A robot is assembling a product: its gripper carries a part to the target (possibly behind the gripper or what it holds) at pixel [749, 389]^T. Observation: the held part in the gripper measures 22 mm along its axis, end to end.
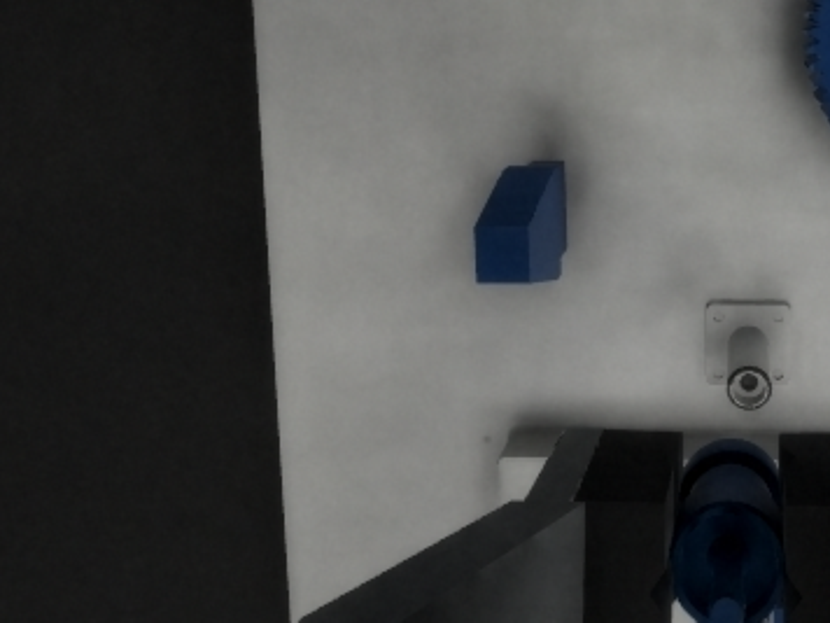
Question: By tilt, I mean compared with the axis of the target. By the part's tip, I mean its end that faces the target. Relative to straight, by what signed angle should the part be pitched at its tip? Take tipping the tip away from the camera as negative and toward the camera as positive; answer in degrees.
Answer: +12.5°
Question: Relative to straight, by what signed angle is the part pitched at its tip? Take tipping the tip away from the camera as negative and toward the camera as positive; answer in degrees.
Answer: -12.5°
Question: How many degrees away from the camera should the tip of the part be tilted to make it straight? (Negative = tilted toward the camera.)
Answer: -12.5°
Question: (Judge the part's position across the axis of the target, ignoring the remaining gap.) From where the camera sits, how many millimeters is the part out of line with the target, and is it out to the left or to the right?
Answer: 2.8 mm, to the left
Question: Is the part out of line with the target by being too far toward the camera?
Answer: Yes
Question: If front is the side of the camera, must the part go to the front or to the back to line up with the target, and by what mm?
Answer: To the back, 4.2 mm.
